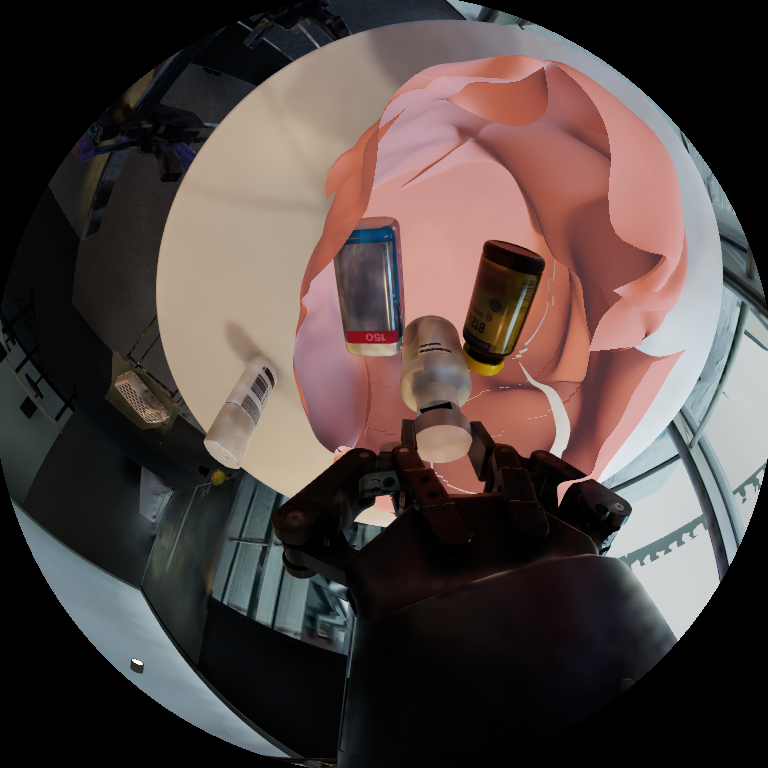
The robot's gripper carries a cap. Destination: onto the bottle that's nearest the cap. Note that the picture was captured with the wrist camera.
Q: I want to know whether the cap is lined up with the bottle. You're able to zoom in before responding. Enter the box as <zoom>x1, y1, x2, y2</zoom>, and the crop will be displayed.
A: <zoom>380, 370, 480, 470</zoom>
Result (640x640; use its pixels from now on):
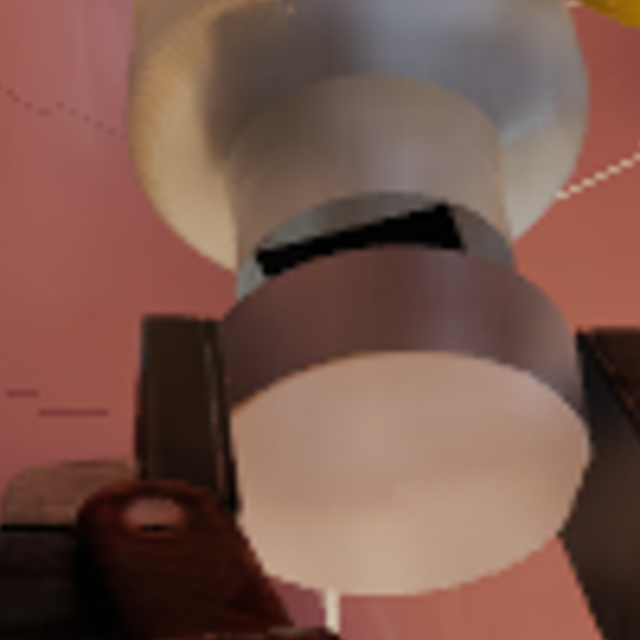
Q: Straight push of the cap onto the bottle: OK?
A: Not yet. Tilt the cap's back end 4° away from the viewer, pivoting on its leading end. Move the cap 1.9 mm away from the viewer. Then push it straight on.
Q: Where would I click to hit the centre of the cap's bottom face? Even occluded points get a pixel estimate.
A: [387, 383]
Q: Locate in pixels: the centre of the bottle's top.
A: [376, 290]
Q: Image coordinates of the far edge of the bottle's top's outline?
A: [385, 376]
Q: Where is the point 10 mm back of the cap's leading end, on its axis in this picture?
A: [393, 460]
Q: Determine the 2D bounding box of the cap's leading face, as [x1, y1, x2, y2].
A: [197, 247, 576, 498]
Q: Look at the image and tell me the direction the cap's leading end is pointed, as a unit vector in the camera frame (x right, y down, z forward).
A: [0.09, -0.63, 0.77]
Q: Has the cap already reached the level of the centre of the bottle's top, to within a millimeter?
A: no
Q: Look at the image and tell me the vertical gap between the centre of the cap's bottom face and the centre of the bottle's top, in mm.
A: 13.9 mm
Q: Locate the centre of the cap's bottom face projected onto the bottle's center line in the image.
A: [387, 394]
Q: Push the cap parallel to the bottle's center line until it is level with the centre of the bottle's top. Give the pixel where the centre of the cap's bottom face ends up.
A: [376, 278]
